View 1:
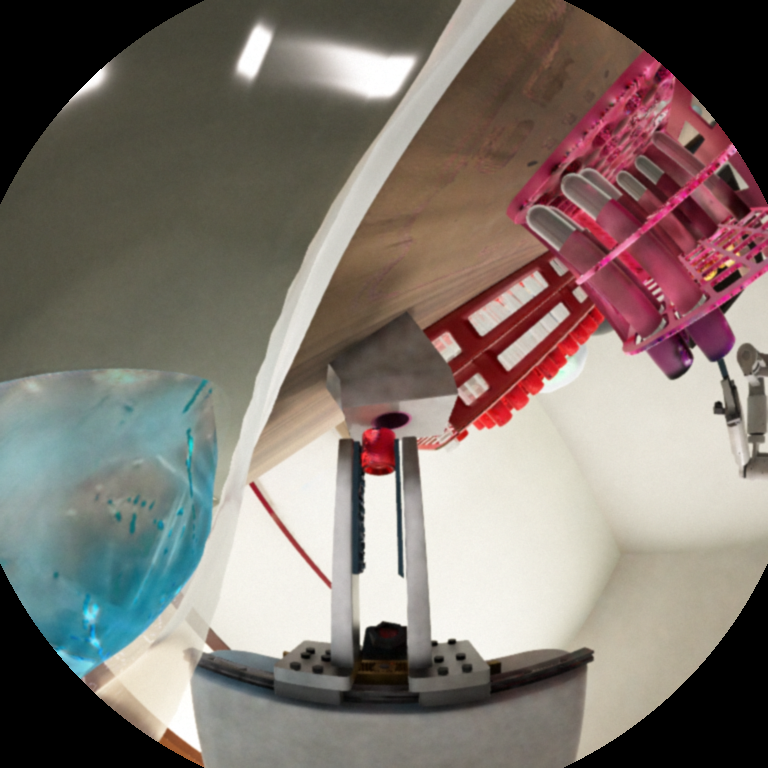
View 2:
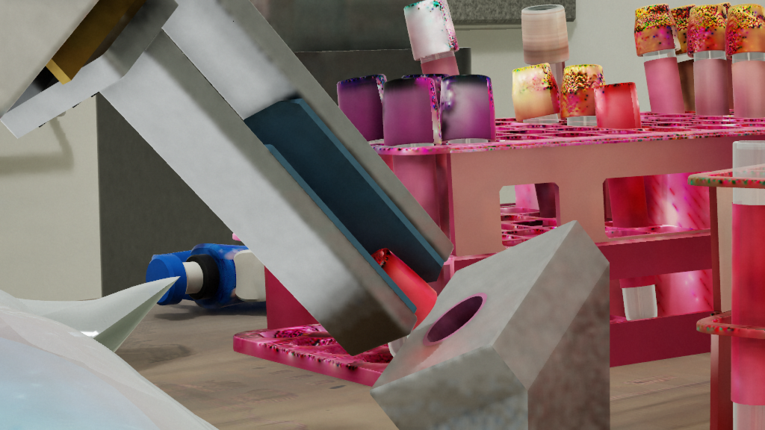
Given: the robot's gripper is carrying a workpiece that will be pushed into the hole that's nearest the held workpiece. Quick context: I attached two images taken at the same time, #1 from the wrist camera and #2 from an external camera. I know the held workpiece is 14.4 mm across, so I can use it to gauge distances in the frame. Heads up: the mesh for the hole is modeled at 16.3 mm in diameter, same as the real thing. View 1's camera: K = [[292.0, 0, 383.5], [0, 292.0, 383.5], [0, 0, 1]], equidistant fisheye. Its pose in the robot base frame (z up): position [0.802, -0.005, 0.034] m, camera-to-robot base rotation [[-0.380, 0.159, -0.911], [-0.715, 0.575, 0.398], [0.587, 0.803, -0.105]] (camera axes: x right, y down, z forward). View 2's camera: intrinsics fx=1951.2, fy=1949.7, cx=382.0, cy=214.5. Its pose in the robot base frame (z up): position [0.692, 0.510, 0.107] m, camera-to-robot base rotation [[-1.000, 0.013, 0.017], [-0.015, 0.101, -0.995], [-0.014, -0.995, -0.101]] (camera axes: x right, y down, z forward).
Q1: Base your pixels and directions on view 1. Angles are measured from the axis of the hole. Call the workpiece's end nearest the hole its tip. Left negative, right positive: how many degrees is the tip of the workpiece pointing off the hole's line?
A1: 6°

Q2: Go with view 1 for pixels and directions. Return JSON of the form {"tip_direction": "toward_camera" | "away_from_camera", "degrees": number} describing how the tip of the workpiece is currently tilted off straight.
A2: {"tip_direction": "away_from_camera", "degrees": 5}

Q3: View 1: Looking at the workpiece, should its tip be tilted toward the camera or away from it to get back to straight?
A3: toward

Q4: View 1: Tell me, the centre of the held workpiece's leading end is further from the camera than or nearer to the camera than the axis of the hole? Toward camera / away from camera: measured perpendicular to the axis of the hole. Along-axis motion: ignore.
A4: Nearer

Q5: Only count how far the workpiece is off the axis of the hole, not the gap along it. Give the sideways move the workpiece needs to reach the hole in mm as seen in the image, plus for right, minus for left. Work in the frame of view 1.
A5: +6.4 mm

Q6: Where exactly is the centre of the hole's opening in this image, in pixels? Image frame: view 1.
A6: [391, 421]

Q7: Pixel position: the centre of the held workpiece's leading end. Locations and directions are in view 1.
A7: [378, 435]

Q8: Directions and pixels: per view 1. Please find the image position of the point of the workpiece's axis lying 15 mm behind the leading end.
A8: [378, 467]

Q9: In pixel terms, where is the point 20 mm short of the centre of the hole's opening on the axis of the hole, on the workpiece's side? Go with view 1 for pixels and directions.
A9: [397, 462]

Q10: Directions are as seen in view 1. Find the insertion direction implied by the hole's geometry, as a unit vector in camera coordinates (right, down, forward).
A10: [-0.12, -0.82, 0.56]

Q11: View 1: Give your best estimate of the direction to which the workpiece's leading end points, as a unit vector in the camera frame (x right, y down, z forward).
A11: [-0.01, -0.78, 0.63]

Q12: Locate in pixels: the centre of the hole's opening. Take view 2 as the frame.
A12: [454, 319]

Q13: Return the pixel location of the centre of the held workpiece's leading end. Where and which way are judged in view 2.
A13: [415, 315]

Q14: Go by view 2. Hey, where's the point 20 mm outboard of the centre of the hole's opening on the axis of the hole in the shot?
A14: [403, 254]

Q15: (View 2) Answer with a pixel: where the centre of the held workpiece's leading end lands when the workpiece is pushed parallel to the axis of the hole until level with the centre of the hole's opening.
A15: [434, 339]

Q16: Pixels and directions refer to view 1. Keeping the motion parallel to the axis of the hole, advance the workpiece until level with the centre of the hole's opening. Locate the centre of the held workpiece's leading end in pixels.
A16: [376, 420]
